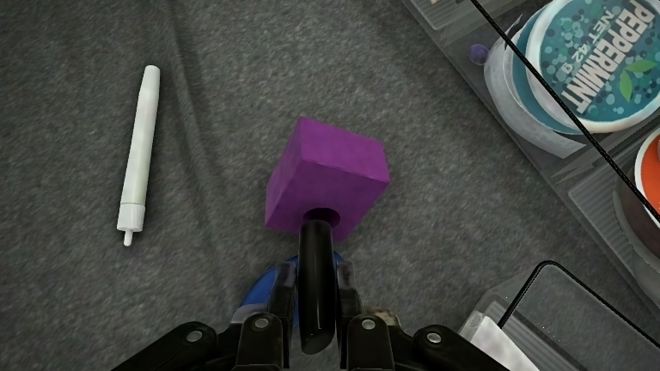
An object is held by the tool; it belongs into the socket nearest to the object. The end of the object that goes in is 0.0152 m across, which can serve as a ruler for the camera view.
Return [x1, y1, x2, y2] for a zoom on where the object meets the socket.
[220, 160, 400, 340]
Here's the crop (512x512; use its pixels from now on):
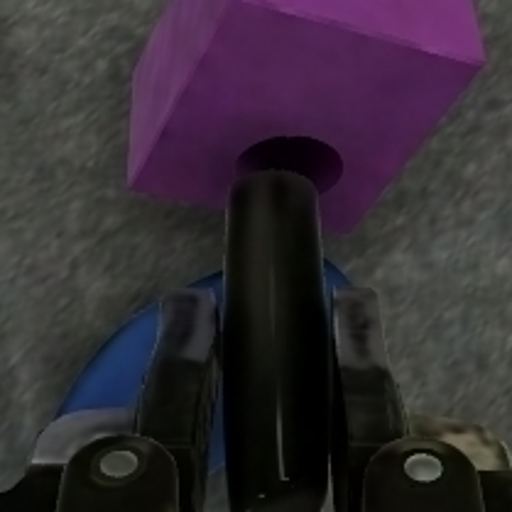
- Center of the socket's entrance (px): (288, 170)
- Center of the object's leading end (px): (272, 192)
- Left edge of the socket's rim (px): (233, 173)
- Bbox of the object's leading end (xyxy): [227, 168, 317, 214]
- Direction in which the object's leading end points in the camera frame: [-0.03, -0.80, 0.60]
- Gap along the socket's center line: 6 mm
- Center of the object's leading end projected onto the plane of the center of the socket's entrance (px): (270, 162)
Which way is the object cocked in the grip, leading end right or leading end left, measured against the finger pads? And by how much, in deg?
Left, 2 degrees
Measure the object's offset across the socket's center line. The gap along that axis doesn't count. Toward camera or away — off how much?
2 mm toward the camera.
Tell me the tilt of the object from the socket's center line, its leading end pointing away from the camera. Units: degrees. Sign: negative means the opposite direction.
-5
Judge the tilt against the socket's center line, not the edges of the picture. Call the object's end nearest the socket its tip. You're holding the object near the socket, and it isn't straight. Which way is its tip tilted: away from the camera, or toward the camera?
toward
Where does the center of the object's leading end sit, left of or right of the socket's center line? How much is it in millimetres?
Left, 3 mm
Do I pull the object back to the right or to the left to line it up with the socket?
right
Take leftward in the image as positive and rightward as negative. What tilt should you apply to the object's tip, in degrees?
2°
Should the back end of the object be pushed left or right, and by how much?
Right, 2°
